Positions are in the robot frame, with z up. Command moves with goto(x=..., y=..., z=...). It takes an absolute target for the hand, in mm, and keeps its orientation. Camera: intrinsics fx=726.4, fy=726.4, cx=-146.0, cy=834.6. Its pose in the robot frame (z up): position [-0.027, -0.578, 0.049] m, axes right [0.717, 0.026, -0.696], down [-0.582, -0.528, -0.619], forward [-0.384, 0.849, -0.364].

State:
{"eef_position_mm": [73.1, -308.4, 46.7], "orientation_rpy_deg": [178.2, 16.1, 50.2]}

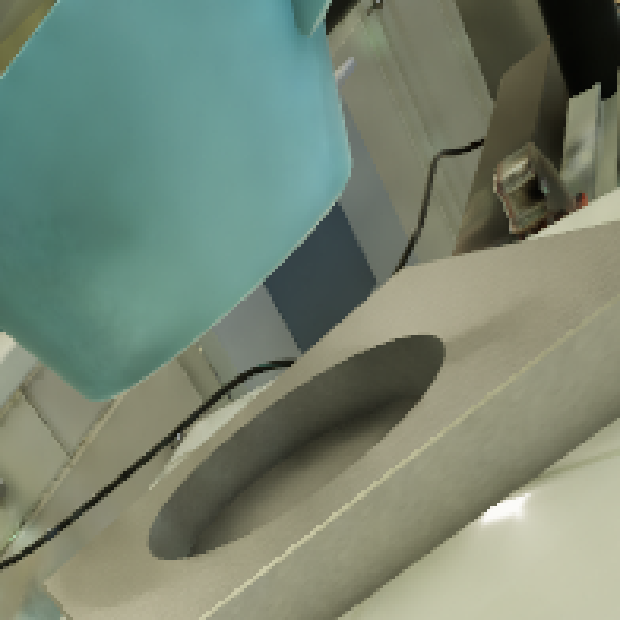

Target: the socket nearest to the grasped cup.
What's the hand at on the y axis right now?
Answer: -308.4 mm
